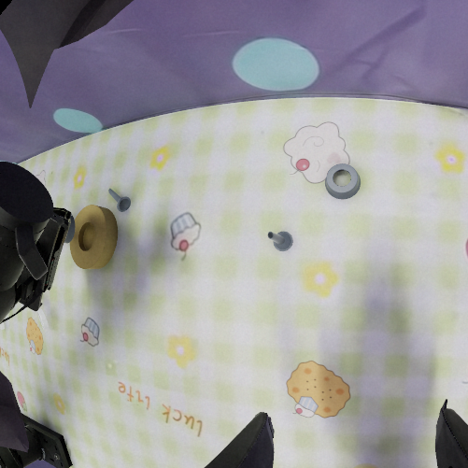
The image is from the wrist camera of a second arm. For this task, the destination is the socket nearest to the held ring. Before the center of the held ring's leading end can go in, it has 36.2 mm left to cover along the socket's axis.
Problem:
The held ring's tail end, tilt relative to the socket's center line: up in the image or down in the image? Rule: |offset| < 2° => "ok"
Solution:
Down
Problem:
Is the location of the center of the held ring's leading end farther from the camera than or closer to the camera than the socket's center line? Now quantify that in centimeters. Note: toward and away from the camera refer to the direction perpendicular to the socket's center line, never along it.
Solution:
Can't tell exactly from this view: probably between 0.70 cm closer and 0.40 cm farther. I'd look again from closer, or from another side.
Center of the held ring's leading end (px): (67, 228)
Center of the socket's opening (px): (86, 236)
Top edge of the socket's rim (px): (88, 222)
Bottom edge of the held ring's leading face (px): (66, 243)
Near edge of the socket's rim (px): (94, 237)
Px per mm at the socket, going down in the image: 0.8
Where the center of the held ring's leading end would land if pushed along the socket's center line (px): (87, 231)
